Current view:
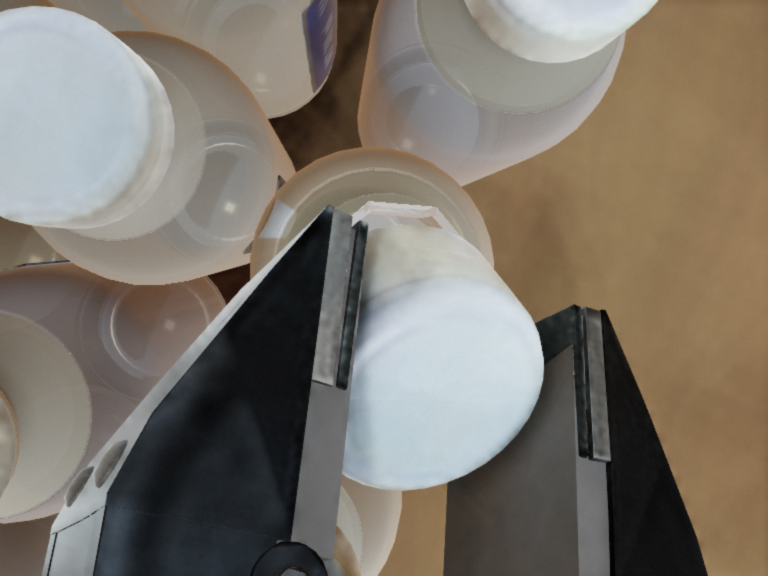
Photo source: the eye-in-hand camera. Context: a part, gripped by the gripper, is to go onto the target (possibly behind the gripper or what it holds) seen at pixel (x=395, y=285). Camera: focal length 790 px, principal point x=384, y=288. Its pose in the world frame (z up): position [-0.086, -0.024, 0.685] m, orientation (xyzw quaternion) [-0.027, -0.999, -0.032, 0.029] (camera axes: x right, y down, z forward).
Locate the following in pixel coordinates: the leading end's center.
x=392, y=325

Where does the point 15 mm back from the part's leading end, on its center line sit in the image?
x=425, y=386

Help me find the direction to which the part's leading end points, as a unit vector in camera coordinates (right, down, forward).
[-0.27, -0.47, 0.84]

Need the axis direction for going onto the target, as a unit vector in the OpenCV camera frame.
[-0.06, -0.06, 1.00]

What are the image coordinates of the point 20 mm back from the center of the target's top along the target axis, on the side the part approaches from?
x=407, y=295

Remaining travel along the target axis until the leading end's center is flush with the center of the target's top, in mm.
Can't tell exactly from nearly end-on: about 0 to 13 mm. A side view would settle it.

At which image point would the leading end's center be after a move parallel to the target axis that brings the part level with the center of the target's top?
x=388, y=319

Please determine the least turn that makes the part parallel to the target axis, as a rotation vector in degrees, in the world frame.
[26, 12, 0]

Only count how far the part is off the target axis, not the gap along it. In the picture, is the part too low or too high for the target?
It's too low in the picture.

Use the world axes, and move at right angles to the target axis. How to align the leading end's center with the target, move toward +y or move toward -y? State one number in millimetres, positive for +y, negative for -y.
-5.2

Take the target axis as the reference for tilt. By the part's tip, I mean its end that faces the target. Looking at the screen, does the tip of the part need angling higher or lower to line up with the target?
Lower

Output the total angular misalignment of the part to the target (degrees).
28.3°
